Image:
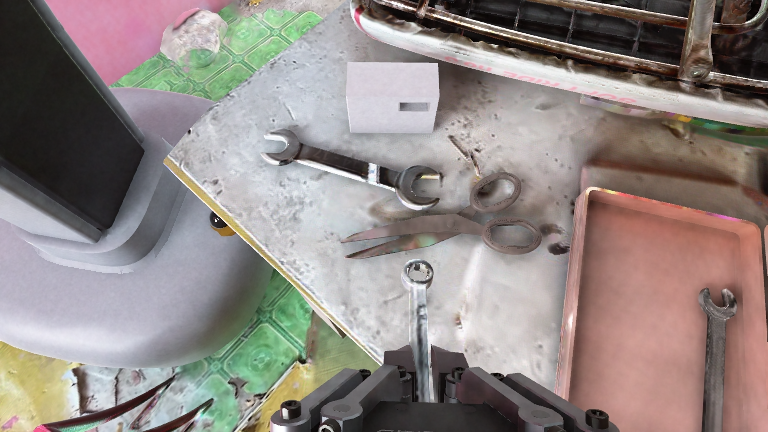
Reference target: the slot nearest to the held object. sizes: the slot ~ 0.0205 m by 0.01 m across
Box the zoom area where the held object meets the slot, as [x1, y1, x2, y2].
[170, 0, 570, 400]
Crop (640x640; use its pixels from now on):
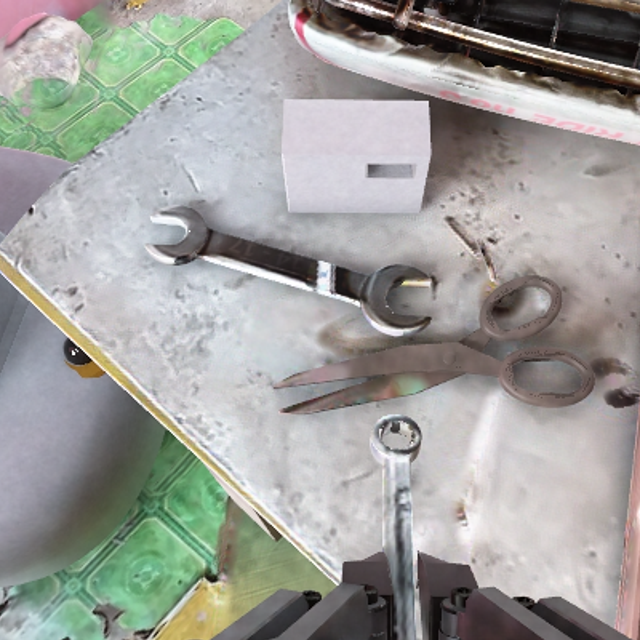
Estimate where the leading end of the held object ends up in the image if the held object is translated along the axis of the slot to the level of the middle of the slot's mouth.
[390, 152]
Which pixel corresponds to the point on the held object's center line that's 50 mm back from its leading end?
[400, 550]
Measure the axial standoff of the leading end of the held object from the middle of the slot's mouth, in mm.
118.1 mm
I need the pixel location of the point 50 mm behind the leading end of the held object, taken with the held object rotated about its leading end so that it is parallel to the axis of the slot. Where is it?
[398, 563]
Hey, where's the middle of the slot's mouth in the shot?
[390, 171]
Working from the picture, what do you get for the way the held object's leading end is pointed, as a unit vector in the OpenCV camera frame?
[0.01, -0.76, 0.65]
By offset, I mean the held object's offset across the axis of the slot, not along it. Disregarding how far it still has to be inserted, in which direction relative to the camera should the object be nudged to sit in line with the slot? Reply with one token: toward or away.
away
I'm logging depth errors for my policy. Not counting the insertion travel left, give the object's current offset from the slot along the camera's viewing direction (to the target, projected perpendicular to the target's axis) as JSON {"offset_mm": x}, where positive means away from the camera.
{"offset_mm": -13.4}
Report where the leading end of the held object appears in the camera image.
[395, 419]
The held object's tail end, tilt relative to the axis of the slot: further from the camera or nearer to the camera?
nearer
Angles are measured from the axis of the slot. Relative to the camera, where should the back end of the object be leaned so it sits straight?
Away from the camera
